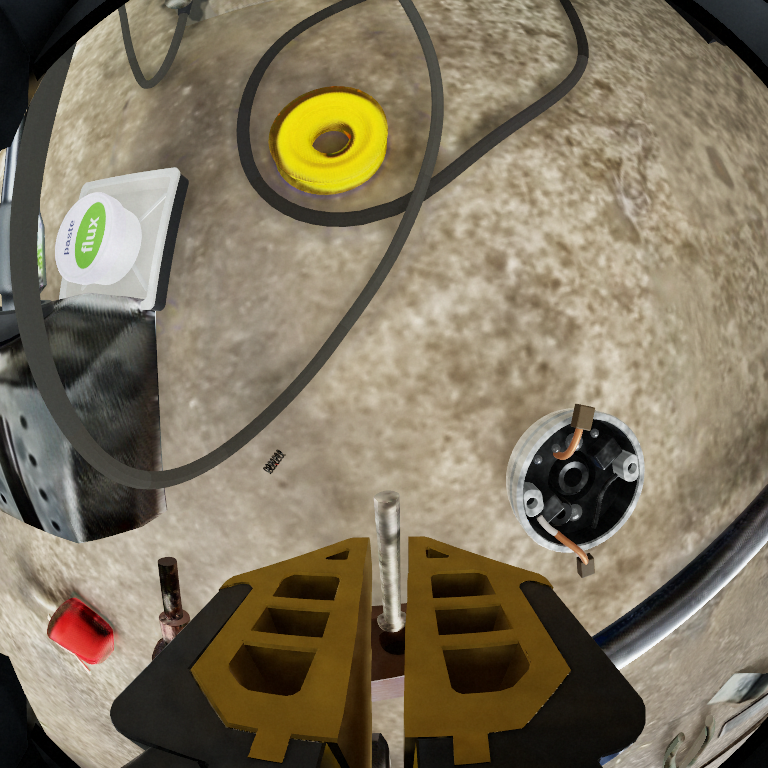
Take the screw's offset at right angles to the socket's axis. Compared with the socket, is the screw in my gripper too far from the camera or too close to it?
It's too far from the camera.
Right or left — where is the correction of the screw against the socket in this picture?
Right
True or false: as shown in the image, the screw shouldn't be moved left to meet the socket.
True
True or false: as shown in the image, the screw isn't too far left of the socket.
False
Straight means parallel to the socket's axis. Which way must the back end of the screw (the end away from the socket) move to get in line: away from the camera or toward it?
Toward it
